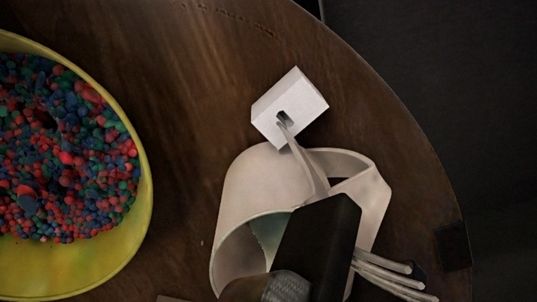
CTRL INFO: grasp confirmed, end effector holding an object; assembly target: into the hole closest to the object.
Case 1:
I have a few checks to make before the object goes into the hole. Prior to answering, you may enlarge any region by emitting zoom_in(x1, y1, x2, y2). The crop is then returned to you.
zoom_in(230, 80, 330, 180)
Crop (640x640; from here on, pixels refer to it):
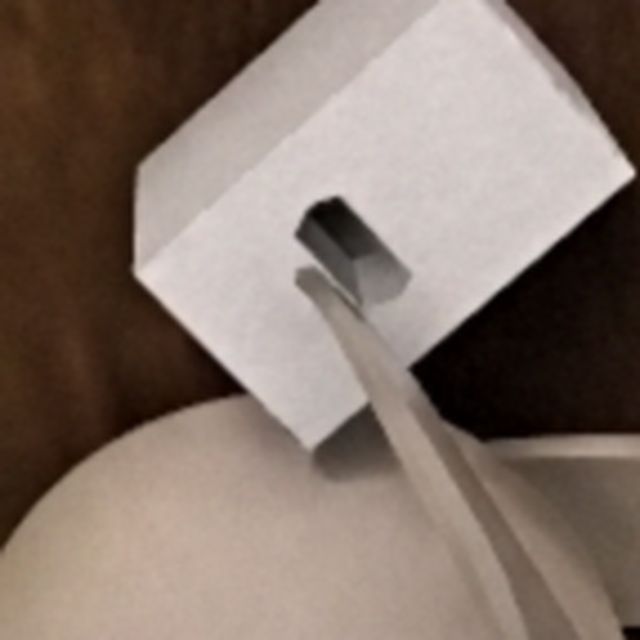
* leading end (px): [331, 301]
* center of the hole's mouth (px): [352, 254]
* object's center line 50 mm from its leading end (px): [435, 478]
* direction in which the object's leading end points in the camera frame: [-0.13, -0.33, 0.93]
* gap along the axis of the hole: 0.3 cm
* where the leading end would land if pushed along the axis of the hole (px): [329, 289]
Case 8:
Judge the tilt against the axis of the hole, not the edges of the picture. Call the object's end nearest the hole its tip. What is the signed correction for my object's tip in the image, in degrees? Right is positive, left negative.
6°
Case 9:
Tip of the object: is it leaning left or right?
Left.
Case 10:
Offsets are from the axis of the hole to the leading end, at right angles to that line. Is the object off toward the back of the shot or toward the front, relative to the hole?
Toward the back
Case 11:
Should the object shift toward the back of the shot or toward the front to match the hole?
Toward the front
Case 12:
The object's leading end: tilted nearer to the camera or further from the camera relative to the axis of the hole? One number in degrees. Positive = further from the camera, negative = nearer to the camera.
2
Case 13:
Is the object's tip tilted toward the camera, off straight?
No.
